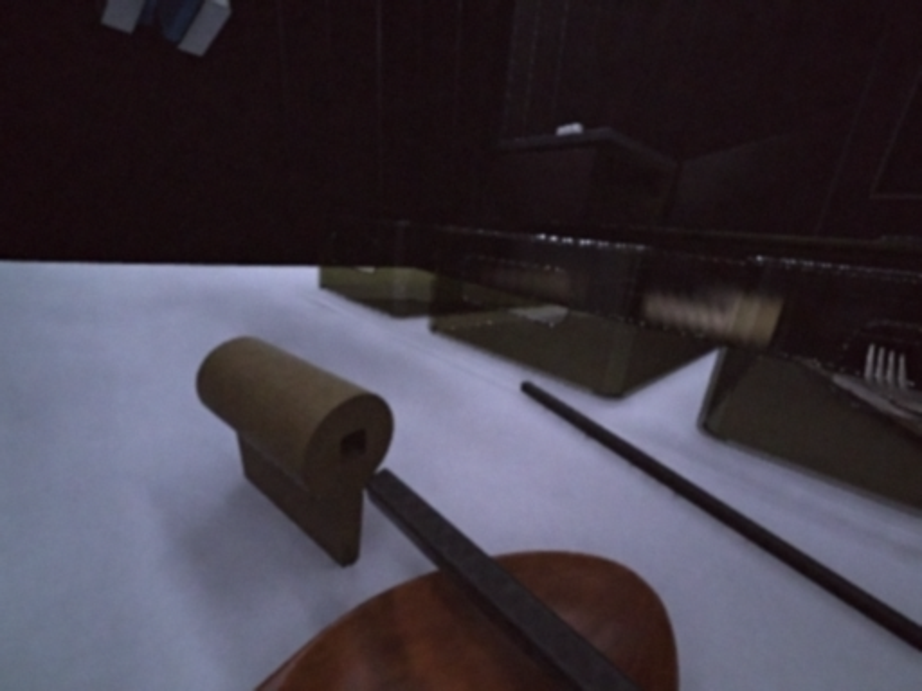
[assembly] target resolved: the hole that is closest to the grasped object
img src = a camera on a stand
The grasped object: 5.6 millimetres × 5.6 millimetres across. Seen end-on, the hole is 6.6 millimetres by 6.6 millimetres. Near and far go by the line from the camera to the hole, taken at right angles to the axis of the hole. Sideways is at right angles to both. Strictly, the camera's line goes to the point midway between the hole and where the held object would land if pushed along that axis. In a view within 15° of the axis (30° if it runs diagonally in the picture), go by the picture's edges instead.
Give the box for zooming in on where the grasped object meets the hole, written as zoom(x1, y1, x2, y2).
zoom(320, 390, 510, 580)
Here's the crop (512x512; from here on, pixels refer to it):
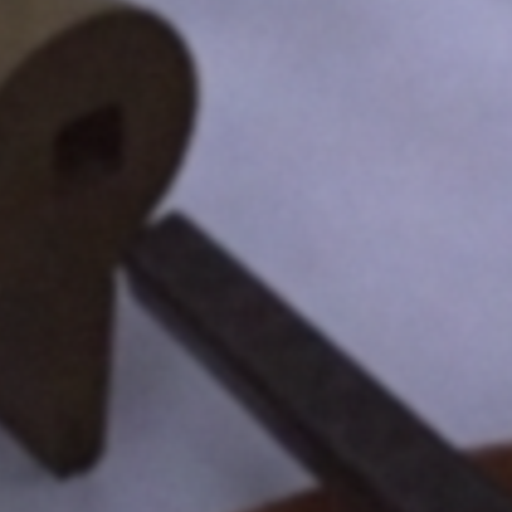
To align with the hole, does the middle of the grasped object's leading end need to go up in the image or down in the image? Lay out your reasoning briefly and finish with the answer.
Leading end at (148, 246), hole at (89, 151)
Gap along the axis ≈ 6.7 mm
Pushed straight in, it lands at (89, 206)
Its miss has a component of 46.0 px down in the image
Scale that way ≈ 14.21 px/mm
Offset = 46.0 / 14.21 = 3.2 mm
Final answer: Up
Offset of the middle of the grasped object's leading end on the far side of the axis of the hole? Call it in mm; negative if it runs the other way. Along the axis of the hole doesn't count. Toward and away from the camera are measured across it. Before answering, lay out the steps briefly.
Leading end at (148, 246), hole at (89, 151)
Gap along the axis ≈ 6.7 mm
Pushed straight in, it lands at (89, 206)
Its miss has a component of 32.0 px farther from the camera
Scale that way ≈ 8.66 px/mm
Offset = 32.0 / 8.66 = 3.7 mm
Final answer: 3.7
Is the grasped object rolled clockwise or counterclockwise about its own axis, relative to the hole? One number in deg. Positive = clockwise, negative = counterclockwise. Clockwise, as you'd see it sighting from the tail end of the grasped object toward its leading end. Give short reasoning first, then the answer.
Across its leading end, its midline runs from (115, 270) to (179, 223)
Matched to the hole, that would run from (115, 262) to (180, 231)
So it's rolled about 15° counterclockwise
Final answer: -15
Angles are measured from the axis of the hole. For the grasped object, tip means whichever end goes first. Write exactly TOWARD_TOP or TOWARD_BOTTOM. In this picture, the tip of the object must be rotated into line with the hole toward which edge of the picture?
TOWARD_BOTTOM
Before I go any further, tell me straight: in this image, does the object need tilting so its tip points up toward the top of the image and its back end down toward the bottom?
No
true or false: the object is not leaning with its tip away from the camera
false
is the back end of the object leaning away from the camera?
no
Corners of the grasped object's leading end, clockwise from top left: (108, 243), (173, 197), (185, 249), (123, 296)
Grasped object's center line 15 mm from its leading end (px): (282, 370)
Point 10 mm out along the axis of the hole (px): (180, 208)
